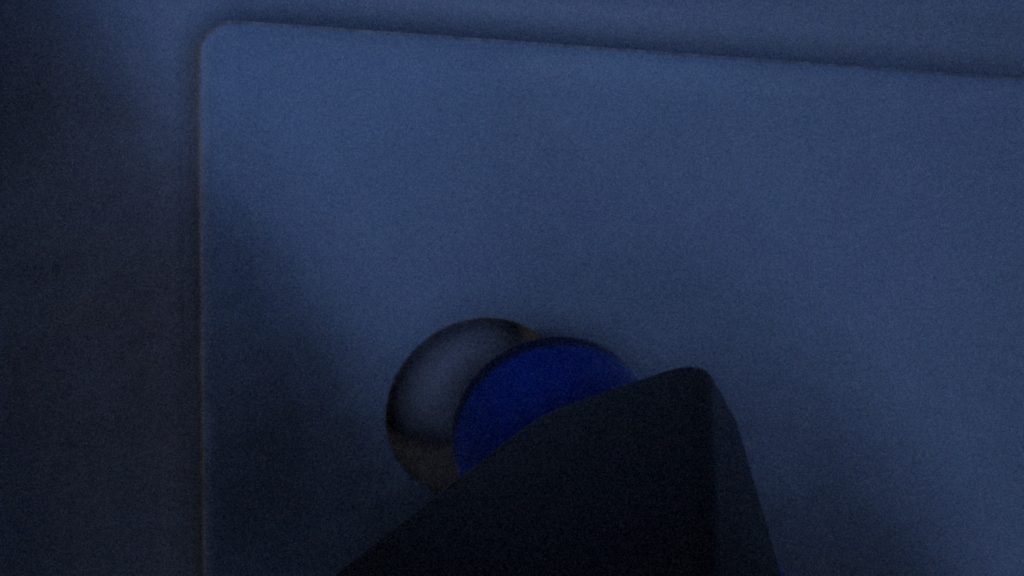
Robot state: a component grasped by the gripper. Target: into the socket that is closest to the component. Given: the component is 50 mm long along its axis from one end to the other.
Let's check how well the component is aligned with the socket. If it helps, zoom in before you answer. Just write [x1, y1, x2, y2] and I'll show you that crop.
[290, 186, 680, 576]
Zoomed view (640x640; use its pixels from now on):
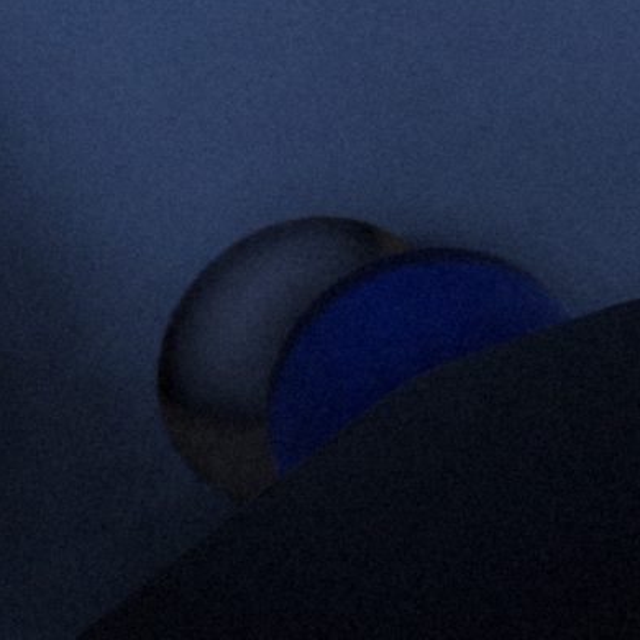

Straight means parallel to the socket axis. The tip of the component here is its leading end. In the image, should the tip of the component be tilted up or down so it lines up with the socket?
down
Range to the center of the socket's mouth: 8.5 cm
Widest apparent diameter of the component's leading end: 327 px
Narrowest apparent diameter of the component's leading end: 289 px
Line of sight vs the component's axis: 29 degrees
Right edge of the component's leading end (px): [585, 388]
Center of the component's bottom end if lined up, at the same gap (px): [361, 429]
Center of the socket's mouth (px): [314, 369]
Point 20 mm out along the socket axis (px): [439, 530]
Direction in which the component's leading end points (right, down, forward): [-0.17, -0.30, 0.94]

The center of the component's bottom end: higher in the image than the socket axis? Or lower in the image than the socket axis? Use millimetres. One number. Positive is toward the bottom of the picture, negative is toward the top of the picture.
-1
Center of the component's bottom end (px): [427, 397]

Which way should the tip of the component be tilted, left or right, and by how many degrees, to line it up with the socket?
Left, 7 degrees

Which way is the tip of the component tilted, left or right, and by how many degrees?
Right, 7 degrees
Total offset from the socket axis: 4 mm
